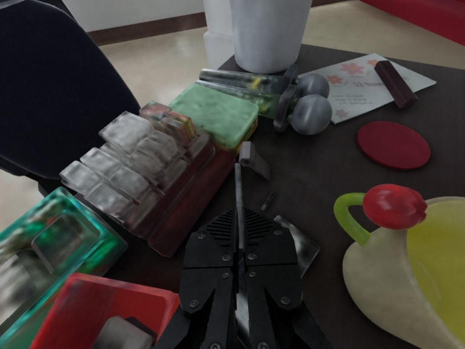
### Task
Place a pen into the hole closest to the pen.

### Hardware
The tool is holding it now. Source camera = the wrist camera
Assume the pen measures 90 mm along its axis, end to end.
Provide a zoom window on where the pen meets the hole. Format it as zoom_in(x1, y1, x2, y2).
zoom_in(200, 120, 300, 220)
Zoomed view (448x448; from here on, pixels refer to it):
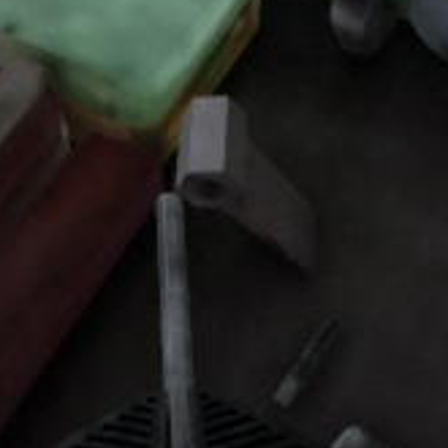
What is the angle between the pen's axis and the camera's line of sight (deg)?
54 degrees
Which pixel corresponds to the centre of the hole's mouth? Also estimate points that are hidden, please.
(209, 190)
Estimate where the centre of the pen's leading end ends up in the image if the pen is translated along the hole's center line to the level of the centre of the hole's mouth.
(170, 183)
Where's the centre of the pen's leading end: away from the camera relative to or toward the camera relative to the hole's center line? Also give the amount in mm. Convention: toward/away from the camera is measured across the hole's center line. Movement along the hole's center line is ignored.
toward, 2 mm
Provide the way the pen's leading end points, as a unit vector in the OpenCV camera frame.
[-0.03, -0.84, 0.55]
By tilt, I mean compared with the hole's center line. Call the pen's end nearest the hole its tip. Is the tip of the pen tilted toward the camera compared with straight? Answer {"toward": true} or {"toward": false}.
{"toward": false}
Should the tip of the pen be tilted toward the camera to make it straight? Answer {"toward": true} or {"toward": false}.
{"toward": true}
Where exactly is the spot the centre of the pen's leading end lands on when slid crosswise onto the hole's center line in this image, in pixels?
(207, 205)
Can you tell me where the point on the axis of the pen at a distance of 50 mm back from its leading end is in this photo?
(178, 380)
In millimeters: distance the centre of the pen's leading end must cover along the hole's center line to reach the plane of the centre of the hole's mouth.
5 mm
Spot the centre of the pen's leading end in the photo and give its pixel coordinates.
(168, 198)
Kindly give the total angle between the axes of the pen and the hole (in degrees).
8 degrees
